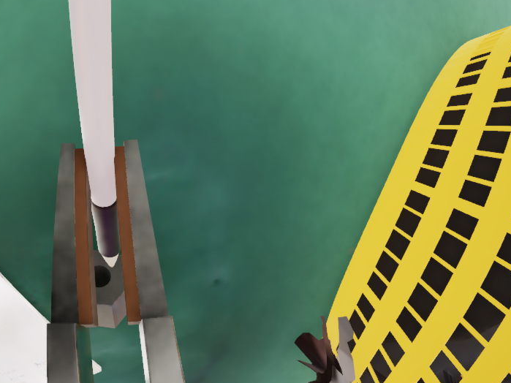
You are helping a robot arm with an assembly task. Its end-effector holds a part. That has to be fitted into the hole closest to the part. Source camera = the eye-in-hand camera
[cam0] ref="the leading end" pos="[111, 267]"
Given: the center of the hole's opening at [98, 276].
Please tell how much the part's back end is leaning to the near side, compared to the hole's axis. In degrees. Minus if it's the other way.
0
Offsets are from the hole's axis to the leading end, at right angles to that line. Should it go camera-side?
No.
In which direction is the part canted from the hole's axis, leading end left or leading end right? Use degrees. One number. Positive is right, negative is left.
+1
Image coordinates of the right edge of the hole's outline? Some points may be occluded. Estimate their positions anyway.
[110, 274]
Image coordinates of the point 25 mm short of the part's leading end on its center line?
[109, 243]
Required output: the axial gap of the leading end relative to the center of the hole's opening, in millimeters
18.3
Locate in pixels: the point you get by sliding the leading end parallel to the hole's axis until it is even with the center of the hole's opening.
[113, 280]
